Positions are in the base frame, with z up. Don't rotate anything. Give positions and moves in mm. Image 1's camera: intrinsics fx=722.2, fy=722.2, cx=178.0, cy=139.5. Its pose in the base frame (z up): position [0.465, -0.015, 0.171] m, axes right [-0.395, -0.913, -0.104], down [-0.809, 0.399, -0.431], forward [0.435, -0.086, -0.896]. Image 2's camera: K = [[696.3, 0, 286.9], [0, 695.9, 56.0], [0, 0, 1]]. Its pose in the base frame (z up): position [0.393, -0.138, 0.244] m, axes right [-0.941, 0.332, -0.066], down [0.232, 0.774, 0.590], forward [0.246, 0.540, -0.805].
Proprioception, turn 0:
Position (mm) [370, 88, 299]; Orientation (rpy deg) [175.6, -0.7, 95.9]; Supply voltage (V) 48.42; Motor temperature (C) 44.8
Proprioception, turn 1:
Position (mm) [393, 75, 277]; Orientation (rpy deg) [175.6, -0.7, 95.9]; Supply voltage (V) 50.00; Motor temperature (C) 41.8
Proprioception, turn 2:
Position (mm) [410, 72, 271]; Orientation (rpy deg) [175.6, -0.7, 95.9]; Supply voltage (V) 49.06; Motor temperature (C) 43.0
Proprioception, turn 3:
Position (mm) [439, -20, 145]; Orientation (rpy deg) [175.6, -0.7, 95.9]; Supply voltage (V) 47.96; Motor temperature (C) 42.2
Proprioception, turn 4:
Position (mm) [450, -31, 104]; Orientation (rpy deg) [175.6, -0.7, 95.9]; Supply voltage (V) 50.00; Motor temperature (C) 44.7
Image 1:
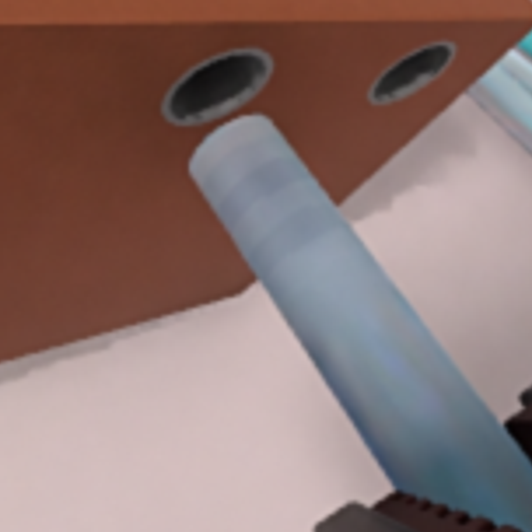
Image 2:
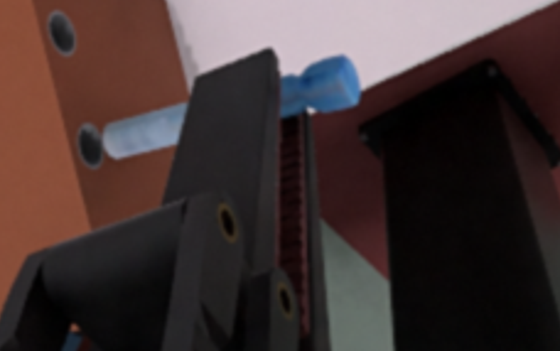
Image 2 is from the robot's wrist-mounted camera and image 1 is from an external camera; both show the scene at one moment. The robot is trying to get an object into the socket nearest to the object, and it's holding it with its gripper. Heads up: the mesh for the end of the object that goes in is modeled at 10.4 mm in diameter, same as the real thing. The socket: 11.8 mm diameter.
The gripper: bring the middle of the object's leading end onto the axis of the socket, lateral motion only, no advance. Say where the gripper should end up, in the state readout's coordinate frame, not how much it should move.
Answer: [450, -33, 106]

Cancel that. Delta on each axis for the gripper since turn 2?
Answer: [40, -103, -167]
